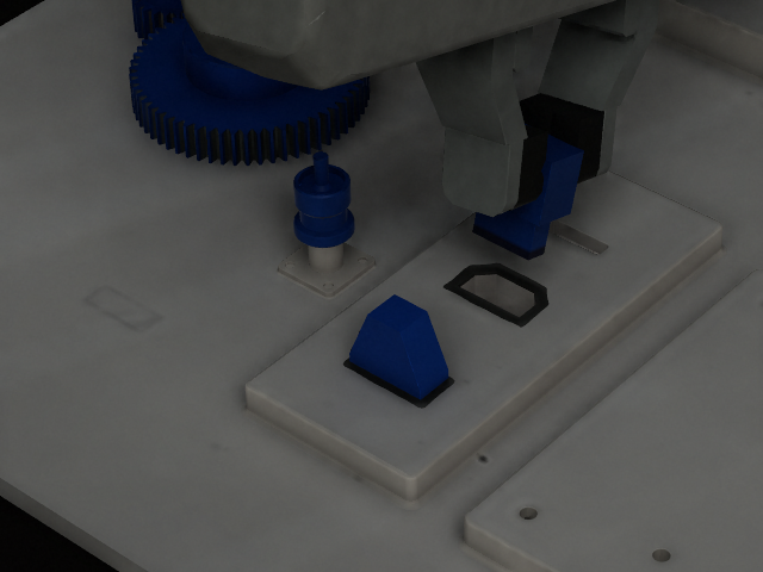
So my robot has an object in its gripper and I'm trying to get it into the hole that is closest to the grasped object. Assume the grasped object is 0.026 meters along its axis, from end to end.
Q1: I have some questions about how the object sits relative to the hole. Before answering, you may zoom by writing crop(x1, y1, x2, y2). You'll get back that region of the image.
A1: crop(410, 180, 600, 370)
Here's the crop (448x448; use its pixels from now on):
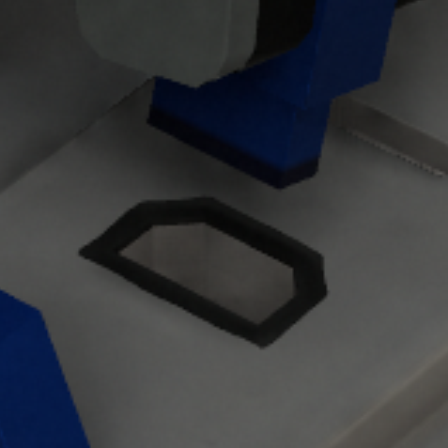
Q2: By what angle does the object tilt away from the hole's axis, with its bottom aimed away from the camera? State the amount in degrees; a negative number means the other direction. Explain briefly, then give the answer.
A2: If it were straight, the object would be seen about 52° from end-on
It's seen about 65° from end-on
Its upper end leans 65 - 52 = 13° farther from the camera, so its bottom points closer to the camera
Final answer: -13
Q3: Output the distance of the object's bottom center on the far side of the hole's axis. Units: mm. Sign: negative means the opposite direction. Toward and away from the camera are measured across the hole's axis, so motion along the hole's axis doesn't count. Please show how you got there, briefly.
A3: Bottom at (237, 146), hole at (217, 263)
Gap along the axis ≈ 15.8 mm
Pushed straight in, it lands at (237, 272)
Its miss has a component of 9.1 px closer to the camera
Scale that way ≈ 6.39 px/mm
Offset = 9.1 / 6.39 = 1.4 mm
Final answer: -1.4
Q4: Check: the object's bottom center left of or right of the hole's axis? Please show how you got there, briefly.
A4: Bottom at (237, 146), hole at (217, 263)
Gap along the axis ≈ 15.8 mm
Pushed straight in, it lands at (237, 272)
Its miss has a component of 19.7 px right
Scale that way ≈ 10.15 px/mm
Offset = 19.7 / 10.15 = 1.9 mm
Final answer: Right
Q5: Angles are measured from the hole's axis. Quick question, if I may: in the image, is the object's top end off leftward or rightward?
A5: It is off 10° rightward.
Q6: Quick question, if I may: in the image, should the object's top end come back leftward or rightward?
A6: It should come back 10° leftward.
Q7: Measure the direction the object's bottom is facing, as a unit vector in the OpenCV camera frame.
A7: [-0.16, 0.88, 0.45]
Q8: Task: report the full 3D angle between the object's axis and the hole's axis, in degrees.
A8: 16
